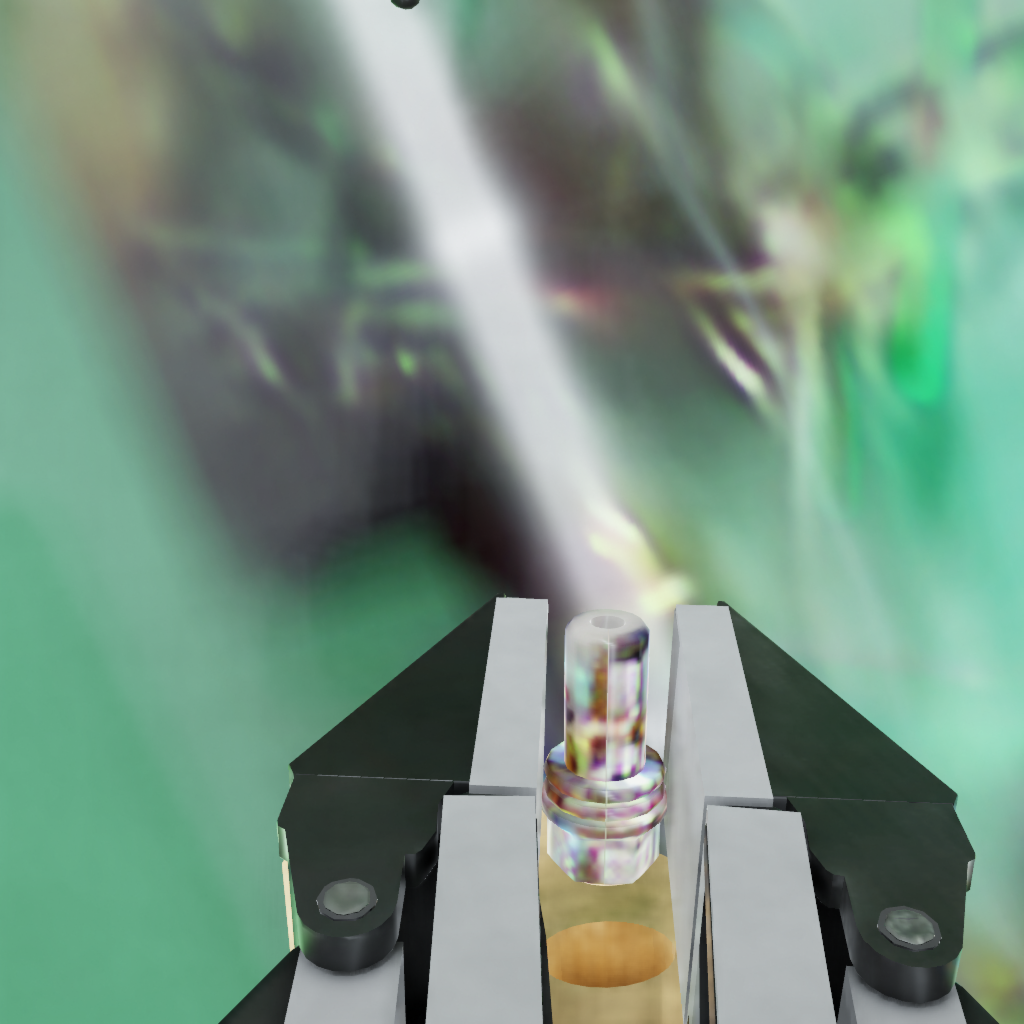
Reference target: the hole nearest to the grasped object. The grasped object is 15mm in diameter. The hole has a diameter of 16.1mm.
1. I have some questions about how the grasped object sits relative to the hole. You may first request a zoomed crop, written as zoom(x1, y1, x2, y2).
zoom(340, 424, 940, 1024)
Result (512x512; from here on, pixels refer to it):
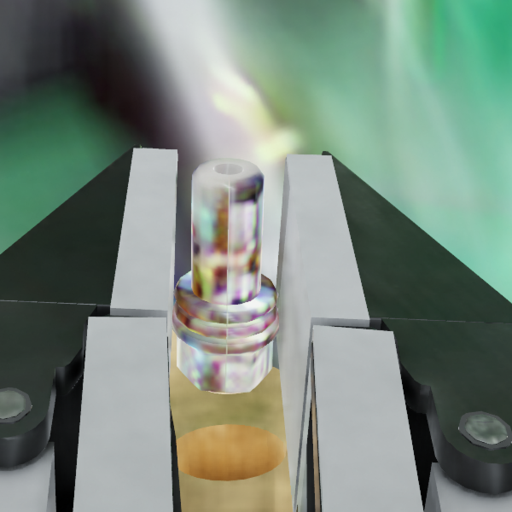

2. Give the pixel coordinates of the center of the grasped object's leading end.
(224, 371)

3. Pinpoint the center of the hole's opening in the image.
(227, 451)

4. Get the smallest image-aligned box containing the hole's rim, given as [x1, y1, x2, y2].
[168, 424, 286, 481]

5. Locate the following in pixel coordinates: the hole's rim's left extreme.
(168, 453)

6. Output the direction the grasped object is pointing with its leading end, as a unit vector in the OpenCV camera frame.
[0.00, 0.96, 0.29]

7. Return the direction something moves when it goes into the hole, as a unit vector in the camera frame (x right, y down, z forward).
[0.07, 0.99, 0.11]

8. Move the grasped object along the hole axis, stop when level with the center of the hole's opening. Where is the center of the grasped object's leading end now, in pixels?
(228, 435)

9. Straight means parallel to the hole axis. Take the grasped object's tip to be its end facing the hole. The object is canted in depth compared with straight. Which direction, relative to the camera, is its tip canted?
Away from the camera

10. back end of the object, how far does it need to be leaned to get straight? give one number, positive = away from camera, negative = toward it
+10.3°

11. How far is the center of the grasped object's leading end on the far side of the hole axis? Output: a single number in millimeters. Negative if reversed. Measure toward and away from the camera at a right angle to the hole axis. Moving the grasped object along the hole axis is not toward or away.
4.7

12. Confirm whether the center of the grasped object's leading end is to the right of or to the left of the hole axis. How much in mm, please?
0.3 mm right
